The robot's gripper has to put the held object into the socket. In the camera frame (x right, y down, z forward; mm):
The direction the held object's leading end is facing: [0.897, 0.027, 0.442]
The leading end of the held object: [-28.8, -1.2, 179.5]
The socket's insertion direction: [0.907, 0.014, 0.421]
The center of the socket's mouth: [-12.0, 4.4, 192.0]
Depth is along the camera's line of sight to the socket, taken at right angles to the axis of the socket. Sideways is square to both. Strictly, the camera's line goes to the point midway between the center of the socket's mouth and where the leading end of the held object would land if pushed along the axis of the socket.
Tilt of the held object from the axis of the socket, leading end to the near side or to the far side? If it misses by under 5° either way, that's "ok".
ok

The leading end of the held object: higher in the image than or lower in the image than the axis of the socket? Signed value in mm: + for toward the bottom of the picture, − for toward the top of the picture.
-5.2

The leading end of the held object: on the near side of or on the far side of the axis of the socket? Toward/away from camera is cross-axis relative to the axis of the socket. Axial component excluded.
near side

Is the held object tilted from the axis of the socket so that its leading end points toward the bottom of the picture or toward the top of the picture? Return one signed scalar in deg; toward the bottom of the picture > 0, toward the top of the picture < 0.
1
